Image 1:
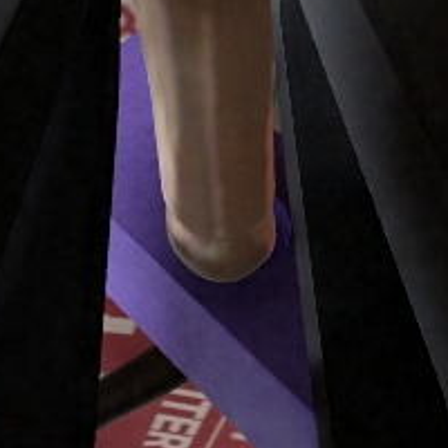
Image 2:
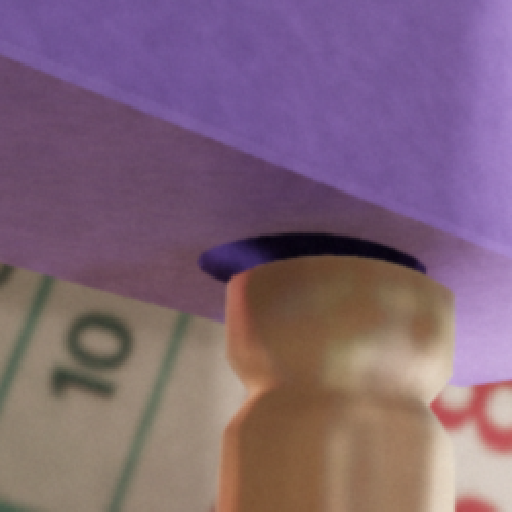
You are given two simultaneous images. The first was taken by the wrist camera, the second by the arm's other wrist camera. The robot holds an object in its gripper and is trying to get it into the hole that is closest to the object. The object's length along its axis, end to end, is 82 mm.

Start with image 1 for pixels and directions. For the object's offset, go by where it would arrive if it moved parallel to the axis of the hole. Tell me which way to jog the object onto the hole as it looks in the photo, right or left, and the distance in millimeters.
Right, 2.1 millimeters
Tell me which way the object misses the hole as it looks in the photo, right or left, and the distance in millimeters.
Left, 2.1 millimeters
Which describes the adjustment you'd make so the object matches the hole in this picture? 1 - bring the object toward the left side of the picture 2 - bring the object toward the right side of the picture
2
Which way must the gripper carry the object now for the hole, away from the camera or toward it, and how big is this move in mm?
Away from the camera, 2.6 mm.
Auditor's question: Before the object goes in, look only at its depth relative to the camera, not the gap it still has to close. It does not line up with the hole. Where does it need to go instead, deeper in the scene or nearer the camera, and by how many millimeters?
Deeper in the scene, 2.6 mm
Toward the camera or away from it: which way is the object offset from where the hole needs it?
Toward
